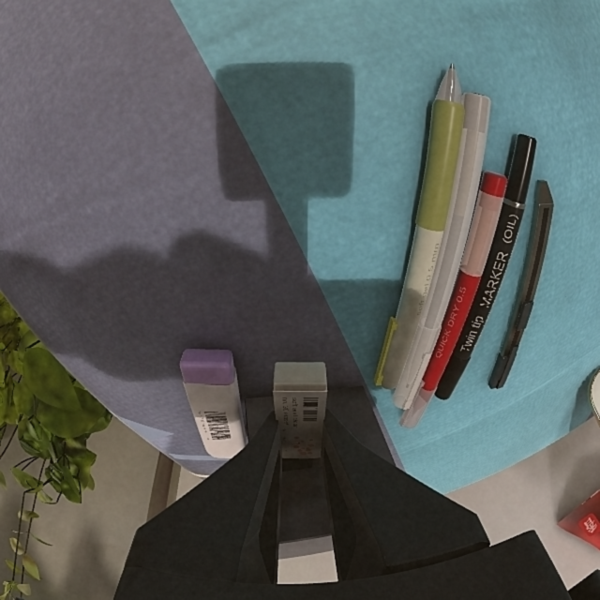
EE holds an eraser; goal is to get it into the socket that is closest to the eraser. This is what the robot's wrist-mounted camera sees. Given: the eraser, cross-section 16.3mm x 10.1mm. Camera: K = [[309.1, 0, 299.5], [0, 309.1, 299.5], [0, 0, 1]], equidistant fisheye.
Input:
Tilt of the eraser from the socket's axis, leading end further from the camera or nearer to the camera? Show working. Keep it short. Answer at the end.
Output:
If it were straight, the eraser would be seen about 28° from end-on
It's seen about 27° from end-on
Its back end leans 28 - 27 = 1° nearer to the camera, so its leading end points further from the camera
Final answer: further
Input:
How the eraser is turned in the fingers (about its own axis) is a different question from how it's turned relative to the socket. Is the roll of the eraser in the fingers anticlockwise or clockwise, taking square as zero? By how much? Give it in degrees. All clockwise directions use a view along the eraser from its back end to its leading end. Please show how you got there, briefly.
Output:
Across its leading end, its midline runs from (282, 449) to (319, 449)
Square in the fingers, that would run from (282, 449) to (318, 448)
So it's rolled about 2° clockwise
Final answer: 2 degrees clockwise
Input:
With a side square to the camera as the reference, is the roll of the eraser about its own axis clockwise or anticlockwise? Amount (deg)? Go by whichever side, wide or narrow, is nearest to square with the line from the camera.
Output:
1 degree clockwise
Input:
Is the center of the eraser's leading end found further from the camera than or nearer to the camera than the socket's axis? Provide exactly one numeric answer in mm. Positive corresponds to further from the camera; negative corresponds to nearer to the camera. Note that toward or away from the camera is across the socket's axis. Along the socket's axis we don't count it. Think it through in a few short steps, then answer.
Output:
Leading end at (300, 449), socket at (298, 456)
Gap along the axis ≈ 6.1 mm
Pushed straight in, it lands at (299, 455)
Its miss has a component of 0.4 px further from the camera
Scale that way ≈ 1.95 px/mm
Offset = 0.4 / 1.95 = 0.2 mm
Final answer: 0.2
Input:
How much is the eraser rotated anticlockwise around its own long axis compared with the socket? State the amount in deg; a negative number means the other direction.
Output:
-11
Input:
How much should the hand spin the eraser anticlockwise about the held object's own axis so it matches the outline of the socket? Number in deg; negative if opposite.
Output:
11
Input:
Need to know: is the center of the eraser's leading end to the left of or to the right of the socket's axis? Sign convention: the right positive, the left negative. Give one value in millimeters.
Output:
0.3
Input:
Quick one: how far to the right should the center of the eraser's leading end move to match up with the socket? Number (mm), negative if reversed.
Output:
-0.3
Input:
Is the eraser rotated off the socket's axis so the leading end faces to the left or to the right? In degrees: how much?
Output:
3 degrees right
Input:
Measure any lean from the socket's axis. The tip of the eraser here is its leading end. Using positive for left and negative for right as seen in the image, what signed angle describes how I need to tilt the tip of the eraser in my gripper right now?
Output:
3°
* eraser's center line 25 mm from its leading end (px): (300, 418)
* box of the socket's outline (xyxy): [274, 440, 324, 472]
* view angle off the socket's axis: 27 degrees
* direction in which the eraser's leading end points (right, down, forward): [0.00, 0.81, 0.58]
